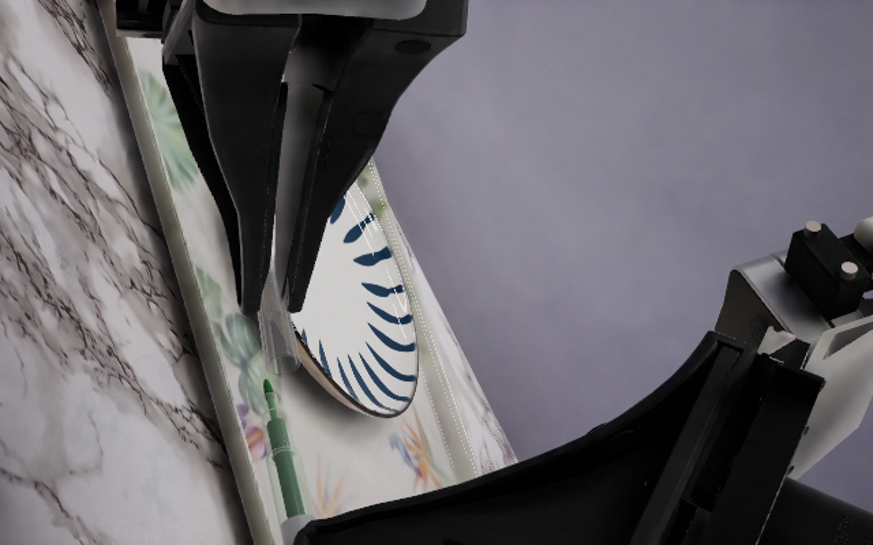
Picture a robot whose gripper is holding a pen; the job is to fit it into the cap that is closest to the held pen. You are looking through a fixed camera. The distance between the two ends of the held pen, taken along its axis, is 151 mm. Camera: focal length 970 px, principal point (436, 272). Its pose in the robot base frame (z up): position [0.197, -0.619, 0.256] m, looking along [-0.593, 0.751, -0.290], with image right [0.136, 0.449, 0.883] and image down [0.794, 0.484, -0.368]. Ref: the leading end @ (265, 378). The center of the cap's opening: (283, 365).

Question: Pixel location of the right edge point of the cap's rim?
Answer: (297, 362)
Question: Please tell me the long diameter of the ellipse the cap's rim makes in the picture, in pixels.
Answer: 29 px
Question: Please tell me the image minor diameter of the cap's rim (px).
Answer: 17 px
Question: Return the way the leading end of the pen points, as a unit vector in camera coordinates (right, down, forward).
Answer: [-0.29, -0.72, 0.63]
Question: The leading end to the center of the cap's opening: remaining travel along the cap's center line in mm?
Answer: 3.6 mm
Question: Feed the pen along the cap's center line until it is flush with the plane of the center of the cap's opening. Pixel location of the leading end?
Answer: (264, 369)
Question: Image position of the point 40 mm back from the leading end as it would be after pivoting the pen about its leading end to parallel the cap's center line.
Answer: (284, 500)
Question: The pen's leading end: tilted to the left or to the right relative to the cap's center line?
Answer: Left
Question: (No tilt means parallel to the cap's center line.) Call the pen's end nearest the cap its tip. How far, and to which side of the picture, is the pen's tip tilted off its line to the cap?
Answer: 3° to the left
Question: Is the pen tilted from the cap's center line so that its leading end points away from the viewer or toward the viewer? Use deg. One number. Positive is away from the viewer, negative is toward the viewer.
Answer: +2
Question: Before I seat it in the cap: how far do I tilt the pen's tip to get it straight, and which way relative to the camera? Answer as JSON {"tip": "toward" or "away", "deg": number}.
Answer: {"tip": "toward", "deg": 2}
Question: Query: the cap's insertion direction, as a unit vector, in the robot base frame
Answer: [-0.99, 0.00, -0.11]
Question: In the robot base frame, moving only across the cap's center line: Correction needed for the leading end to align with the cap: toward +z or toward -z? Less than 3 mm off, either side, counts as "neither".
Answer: +z
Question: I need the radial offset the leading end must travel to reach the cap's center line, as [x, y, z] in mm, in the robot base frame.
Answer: [-0.6, 2.5, 5.0]
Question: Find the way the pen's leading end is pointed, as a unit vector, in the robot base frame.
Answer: [-0.98, 0.00, -0.17]
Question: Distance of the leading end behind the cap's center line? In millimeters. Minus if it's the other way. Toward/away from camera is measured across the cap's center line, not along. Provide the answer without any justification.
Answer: +0.4
